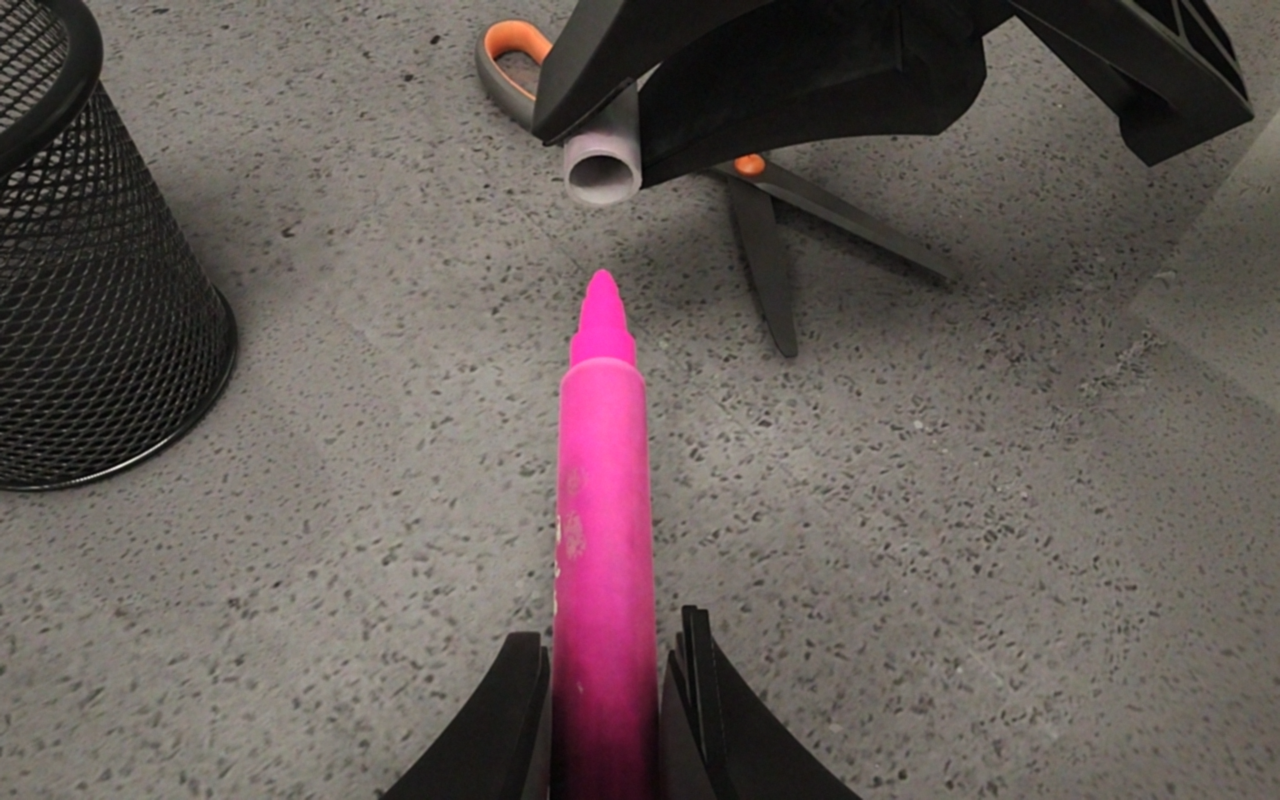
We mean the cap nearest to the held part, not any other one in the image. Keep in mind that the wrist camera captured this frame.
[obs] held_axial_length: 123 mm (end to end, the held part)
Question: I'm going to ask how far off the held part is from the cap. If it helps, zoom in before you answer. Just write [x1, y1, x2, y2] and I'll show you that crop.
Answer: [460, 80, 750, 370]
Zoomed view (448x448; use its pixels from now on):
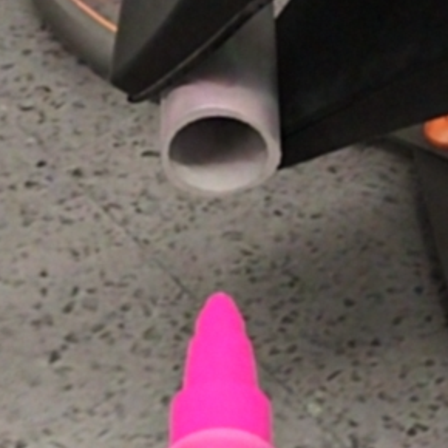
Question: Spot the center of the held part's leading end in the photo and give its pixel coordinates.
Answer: [220, 296]
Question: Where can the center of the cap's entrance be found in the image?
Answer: [218, 154]
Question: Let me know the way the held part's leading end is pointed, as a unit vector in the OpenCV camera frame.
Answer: [-0.03, -0.85, 0.53]
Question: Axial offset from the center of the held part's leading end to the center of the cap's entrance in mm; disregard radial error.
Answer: 16 mm
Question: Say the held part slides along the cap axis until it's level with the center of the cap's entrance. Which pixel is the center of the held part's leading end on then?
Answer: [218, 201]
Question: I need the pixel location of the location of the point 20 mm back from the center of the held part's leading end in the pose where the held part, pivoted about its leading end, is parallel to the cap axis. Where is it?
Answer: [222, 429]
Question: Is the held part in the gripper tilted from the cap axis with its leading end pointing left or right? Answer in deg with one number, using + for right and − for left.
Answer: 0
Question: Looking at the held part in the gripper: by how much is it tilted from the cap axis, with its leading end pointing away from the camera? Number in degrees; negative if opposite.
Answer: 0
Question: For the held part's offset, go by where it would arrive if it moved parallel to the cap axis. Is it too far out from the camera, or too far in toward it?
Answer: Too far out from the camera, 8 mm.
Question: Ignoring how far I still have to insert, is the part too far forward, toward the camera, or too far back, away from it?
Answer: It's too far back.
